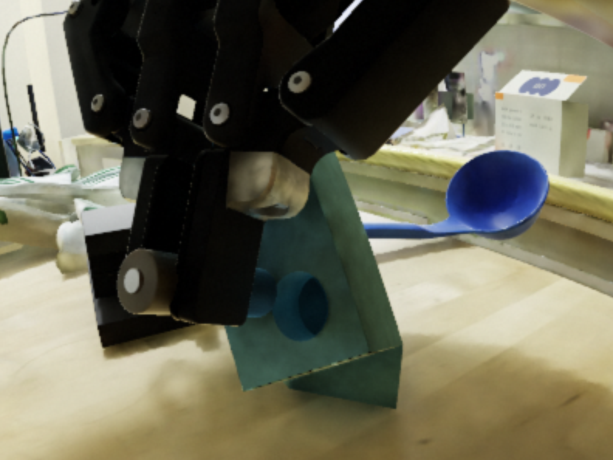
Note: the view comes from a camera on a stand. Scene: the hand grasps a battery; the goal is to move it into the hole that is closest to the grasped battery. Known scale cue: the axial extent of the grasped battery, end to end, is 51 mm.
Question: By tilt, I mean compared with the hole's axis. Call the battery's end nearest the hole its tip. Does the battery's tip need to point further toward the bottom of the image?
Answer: No
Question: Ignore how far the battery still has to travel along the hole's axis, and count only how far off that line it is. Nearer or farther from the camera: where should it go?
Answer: nearer
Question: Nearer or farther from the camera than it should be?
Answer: farther
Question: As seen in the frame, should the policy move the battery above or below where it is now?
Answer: Below
